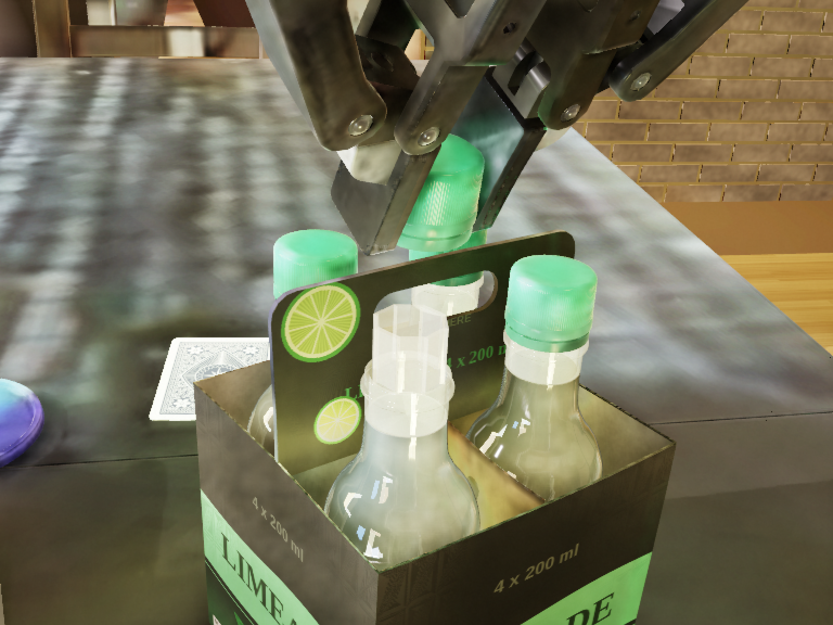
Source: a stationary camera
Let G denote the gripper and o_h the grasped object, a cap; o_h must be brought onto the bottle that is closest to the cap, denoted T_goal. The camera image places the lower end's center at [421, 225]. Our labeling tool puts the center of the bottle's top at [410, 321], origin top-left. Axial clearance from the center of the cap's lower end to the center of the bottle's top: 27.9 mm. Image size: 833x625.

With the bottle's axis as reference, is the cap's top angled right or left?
Right
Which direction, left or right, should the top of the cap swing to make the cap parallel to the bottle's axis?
Left
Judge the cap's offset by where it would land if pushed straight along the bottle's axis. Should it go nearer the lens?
No
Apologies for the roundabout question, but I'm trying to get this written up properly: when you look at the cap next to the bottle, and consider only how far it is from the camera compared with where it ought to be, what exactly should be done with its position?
Move it farther from the camera
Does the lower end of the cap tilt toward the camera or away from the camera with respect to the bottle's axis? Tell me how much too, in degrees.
Away, 8°
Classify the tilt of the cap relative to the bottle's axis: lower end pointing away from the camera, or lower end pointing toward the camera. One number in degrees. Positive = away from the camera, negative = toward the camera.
+8
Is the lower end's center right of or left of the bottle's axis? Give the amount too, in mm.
Right, 1.6 mm
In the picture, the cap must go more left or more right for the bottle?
More left
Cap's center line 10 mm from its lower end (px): [426, 190]
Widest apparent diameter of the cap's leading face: 101 px
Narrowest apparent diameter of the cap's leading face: 50 px
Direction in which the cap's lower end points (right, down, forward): [-0.13, 0.81, 0.57]
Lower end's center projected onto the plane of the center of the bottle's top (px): [416, 323]
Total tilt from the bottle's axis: 9°
